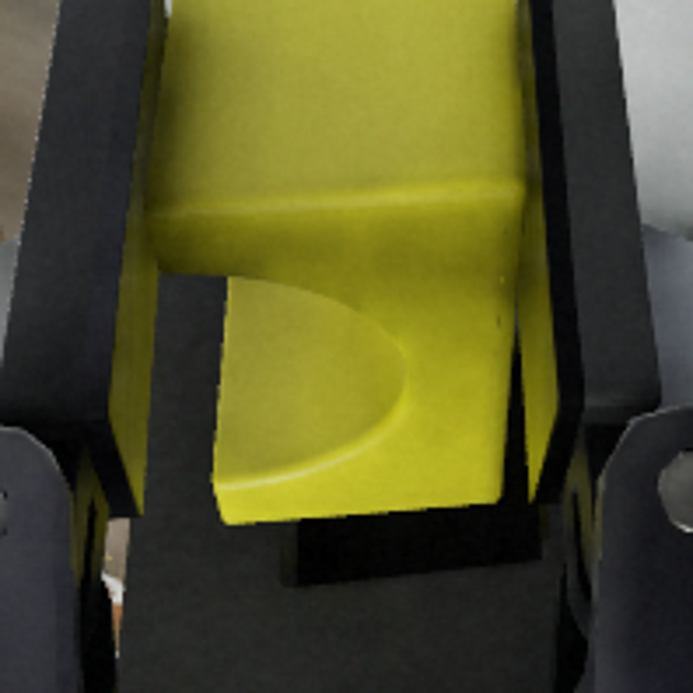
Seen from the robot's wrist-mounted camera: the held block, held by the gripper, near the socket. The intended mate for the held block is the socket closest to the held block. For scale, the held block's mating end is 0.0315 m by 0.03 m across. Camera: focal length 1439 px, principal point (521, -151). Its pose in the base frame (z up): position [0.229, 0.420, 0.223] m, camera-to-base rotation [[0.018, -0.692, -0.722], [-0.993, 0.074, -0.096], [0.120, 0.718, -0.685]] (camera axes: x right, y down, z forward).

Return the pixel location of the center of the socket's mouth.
(413, 430)
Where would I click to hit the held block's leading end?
(365, 375)
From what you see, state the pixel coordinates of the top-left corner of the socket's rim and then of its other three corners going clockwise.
(285, 313), (530, 294), (556, 563), (278, 588)
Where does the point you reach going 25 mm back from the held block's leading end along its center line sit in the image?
(354, 261)
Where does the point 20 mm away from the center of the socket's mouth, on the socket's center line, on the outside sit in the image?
(407, 359)
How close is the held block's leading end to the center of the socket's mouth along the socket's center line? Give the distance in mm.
19.0 mm
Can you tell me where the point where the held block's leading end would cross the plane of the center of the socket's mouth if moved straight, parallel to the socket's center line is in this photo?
(374, 442)
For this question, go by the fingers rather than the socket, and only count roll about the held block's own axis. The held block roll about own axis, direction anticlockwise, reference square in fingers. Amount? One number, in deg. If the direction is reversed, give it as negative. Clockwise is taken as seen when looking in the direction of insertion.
-0.7
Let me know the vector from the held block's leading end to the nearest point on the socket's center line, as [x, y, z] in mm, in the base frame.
[0.0, -4.8, -0.8]
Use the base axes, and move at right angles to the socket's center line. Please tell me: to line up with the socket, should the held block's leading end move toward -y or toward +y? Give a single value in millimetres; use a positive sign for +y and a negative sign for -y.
-4.8
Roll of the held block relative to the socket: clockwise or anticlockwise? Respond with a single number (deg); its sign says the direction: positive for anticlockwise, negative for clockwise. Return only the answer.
-1.0
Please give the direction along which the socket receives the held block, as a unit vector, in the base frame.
[-1.00, 0.00, 0.00]
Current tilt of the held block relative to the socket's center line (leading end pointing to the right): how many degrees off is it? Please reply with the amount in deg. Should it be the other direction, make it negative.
-1.2
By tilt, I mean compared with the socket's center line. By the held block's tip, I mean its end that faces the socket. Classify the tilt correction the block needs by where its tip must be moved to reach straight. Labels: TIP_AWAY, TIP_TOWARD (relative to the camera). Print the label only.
TIP_AWAY
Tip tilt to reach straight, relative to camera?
1.5° away from the camera.
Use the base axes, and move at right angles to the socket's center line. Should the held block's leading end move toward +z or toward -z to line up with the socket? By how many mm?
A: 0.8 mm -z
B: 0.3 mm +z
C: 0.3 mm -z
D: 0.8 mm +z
A
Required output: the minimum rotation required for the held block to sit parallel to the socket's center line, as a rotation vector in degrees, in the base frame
[0, -2, 1]
